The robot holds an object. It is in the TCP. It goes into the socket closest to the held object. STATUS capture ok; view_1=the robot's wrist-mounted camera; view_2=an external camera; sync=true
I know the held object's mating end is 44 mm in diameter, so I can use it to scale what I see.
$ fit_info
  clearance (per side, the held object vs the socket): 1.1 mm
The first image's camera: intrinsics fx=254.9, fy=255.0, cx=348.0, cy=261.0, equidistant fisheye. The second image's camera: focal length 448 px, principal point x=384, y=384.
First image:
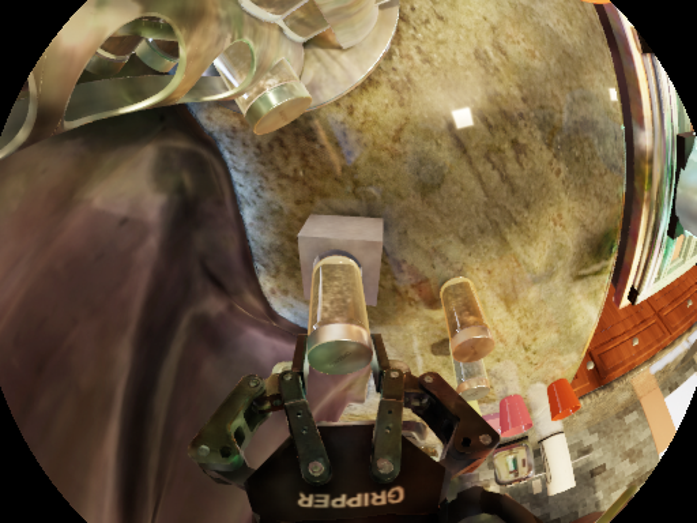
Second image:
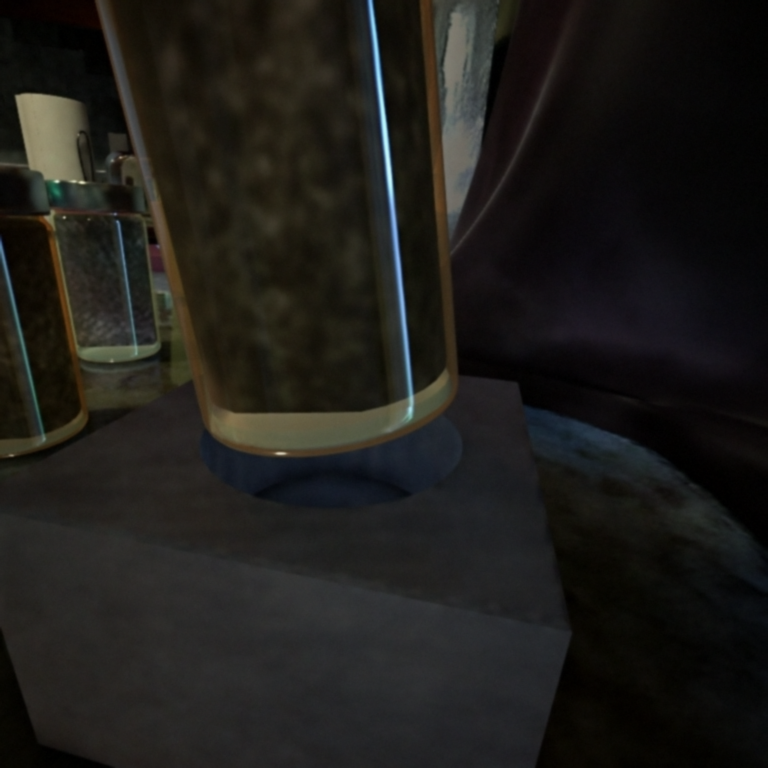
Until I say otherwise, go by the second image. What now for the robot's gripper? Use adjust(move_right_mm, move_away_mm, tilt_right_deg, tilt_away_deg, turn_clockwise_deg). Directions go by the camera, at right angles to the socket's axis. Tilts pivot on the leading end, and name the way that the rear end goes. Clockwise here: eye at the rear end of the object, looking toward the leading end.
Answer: adjust(-0.1, -0.2, 10, -4, 0)
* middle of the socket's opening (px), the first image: x=337, y=270
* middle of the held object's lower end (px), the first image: x=336, y=274
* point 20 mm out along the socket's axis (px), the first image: x=333, y=284
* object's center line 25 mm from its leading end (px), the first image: x=337, y=292
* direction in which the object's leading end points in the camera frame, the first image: [-0.06, -0.57, 0.82]
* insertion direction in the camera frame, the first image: [0.12, -0.56, 0.82]
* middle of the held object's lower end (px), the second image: x=336, y=406
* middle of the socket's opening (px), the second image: x=335, y=430
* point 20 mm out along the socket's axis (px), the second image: x=337, y=323
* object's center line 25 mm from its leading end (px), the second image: x=313, y=263
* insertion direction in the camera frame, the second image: [-0.06, 0.94, 0.35]
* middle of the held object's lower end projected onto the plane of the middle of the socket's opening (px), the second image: x=335, y=430
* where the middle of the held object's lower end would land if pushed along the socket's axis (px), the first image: x=337, y=270
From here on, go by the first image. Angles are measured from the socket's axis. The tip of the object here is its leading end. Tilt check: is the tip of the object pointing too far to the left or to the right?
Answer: left
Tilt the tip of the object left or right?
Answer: Right
